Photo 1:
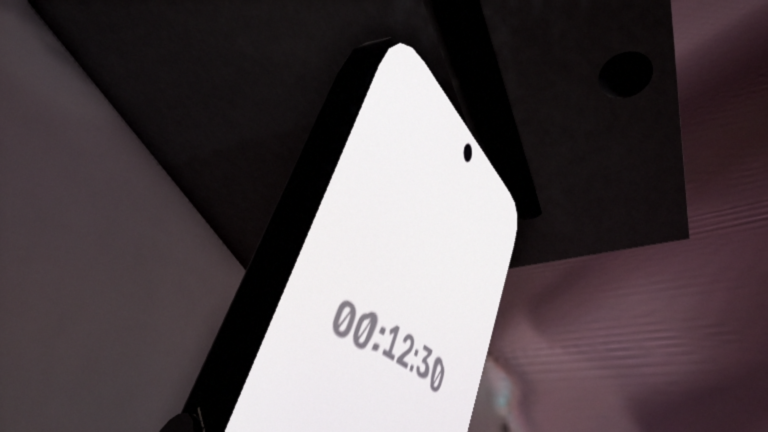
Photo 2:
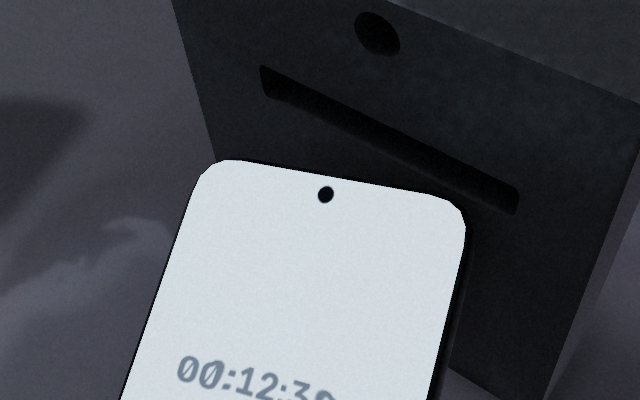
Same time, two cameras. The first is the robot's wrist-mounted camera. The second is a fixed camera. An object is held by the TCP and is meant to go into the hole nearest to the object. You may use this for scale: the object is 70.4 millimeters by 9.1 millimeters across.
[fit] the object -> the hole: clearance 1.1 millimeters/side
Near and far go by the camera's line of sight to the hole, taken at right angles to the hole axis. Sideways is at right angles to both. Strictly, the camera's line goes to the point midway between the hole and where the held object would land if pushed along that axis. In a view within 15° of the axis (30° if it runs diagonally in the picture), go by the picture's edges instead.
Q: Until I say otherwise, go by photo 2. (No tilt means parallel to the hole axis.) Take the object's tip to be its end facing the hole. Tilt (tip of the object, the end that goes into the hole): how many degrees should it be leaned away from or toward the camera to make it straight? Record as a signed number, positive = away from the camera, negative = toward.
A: 10°
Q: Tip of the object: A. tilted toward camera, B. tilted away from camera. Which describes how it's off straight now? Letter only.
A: A
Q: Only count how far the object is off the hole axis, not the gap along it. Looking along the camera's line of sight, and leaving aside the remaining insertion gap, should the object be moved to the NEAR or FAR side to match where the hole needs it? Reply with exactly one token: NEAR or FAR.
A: NEAR
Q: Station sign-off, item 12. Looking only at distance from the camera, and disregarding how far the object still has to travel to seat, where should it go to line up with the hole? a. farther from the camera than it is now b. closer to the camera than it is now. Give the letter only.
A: b
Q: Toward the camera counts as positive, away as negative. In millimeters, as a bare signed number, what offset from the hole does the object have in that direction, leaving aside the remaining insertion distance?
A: -7.5
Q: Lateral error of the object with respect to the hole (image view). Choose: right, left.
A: Left
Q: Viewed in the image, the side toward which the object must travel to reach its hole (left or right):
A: Right
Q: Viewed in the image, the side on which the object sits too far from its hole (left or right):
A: Left
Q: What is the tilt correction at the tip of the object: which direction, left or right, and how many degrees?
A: Right, 24°
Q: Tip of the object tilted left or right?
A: Left
